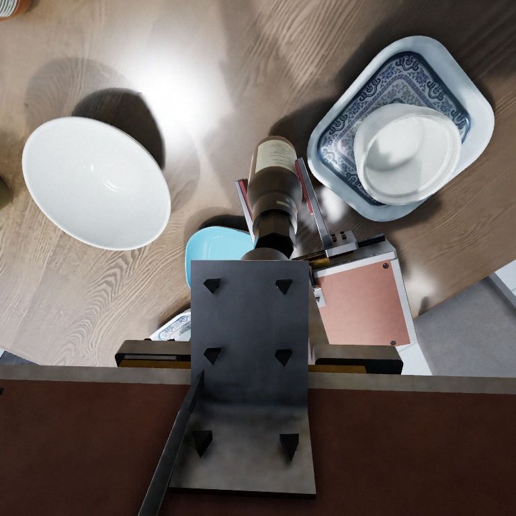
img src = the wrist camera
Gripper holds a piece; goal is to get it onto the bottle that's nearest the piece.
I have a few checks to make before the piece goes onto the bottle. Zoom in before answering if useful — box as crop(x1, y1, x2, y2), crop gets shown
crop(180, 190, 310, 320)
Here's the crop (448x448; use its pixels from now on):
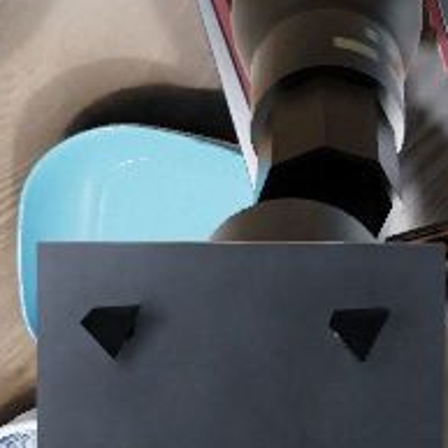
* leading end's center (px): [292, 283]
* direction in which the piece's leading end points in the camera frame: [0.05, -0.50, 0.87]
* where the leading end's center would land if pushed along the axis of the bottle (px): [294, 216]
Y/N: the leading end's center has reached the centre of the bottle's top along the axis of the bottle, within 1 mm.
no
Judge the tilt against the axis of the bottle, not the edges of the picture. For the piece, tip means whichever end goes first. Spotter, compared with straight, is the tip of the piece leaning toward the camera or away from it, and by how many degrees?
Away from the camera, 8°
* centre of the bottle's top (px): [327, 207]
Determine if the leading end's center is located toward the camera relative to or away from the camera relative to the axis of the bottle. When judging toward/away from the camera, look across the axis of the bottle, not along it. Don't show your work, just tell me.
away
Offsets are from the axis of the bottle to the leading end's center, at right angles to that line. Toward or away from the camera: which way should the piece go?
Toward the camera
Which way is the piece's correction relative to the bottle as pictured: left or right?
Right
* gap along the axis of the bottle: 18.2 mm
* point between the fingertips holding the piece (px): [291, 309]
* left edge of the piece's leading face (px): [196, 281]
